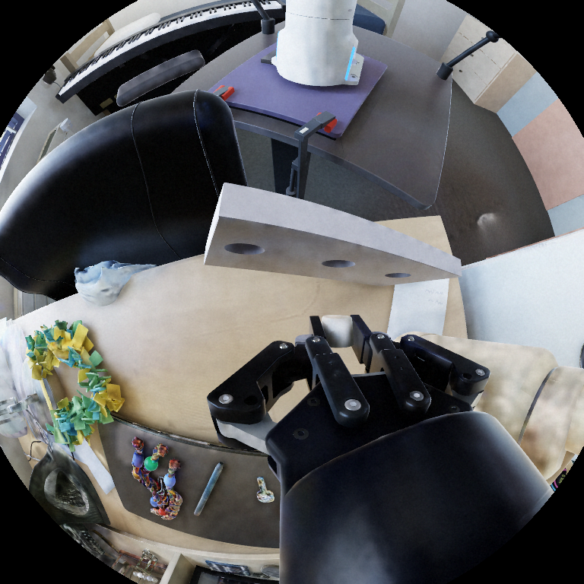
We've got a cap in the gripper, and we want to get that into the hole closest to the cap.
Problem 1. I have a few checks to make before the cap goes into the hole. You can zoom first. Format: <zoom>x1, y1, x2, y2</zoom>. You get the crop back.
<zoom>270, 240, 390, 360</zoom>
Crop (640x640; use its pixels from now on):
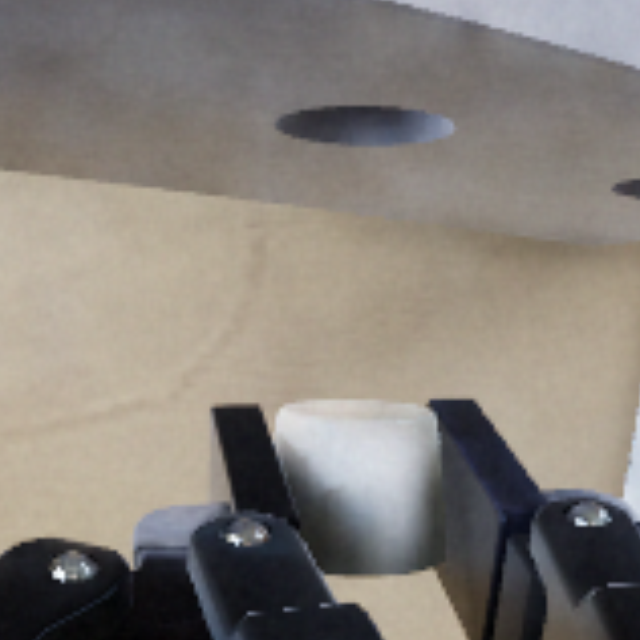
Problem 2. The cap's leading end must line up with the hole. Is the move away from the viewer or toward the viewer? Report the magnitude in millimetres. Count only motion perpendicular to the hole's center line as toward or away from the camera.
Hard to tell from this view: somewhere between 9 mm toward and 2 mm away. I'd look again from closer, or from another side.
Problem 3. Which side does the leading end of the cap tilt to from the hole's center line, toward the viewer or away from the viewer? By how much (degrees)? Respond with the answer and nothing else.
Toward, 6 degrees
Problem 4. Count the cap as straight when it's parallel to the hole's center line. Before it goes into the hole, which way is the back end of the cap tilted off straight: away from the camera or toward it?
The back end is tilted 6° away from the camera.
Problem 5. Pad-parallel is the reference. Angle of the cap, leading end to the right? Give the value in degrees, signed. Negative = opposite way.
+1
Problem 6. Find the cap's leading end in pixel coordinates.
(357, 407)
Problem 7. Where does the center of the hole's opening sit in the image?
(364, 127)
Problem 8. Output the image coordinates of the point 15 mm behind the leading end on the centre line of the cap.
(353, 516)
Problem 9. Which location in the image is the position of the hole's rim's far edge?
(364, 145)
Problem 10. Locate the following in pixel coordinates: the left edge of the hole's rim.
(274, 125)
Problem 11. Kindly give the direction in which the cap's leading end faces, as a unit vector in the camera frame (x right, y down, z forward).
[0.01, -1.00, -0.01]
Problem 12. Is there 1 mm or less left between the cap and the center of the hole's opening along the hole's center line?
No
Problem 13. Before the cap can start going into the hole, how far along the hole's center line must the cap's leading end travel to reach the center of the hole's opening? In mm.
39 mm
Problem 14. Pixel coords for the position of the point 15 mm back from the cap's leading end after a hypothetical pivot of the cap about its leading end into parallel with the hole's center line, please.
(352, 518)
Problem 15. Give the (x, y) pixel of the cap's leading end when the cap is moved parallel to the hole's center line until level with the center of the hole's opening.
(364, 126)
